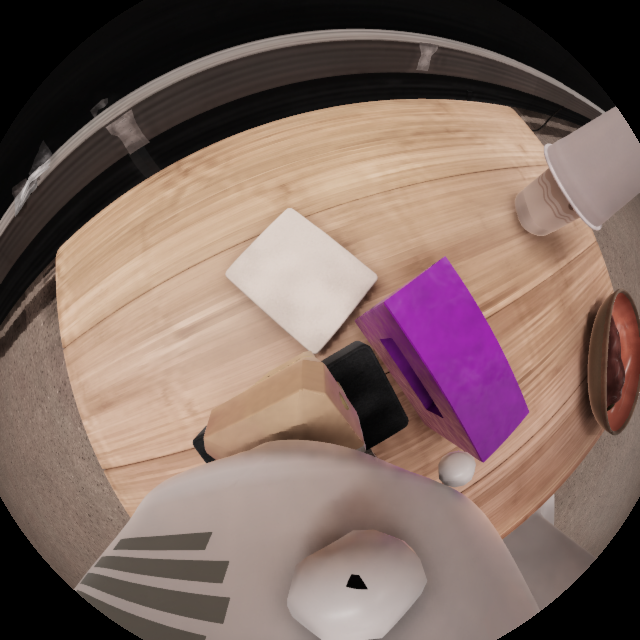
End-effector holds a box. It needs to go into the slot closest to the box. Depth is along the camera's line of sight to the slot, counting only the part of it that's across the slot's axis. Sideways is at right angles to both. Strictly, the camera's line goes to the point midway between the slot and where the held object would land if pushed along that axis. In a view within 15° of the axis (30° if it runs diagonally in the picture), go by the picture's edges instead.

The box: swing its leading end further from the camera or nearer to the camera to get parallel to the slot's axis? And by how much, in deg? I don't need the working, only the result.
further, 1.1 degrees

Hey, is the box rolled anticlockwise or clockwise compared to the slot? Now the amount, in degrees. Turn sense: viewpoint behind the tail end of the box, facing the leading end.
clockwise, 6.3 degrees

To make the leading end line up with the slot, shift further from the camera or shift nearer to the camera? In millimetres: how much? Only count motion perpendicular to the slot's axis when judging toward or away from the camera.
Can't tell exactly from this view: somewhere between 9.0 mm nearer and 2.0 mm further. A closer look or another angle would help.

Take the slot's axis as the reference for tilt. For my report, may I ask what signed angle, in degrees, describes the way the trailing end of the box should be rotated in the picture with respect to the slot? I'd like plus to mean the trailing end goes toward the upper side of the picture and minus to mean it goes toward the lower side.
-5.5°

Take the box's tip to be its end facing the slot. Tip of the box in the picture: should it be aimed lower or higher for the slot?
higher

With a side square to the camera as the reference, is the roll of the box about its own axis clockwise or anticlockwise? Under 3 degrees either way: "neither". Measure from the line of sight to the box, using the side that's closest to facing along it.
clockwise

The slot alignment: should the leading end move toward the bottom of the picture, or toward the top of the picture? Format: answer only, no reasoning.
down

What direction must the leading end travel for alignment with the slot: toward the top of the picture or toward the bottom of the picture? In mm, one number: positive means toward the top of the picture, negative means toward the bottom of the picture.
-9.3
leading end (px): x=385, y=380
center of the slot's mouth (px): x=411, y=378
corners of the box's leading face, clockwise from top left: x=360, y=339, x=369, y=343, x=411, y=421, x=397, y=408
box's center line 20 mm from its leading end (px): x=358, y=396
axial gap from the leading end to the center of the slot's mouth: 13.7 mm
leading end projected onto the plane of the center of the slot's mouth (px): x=402, y=367
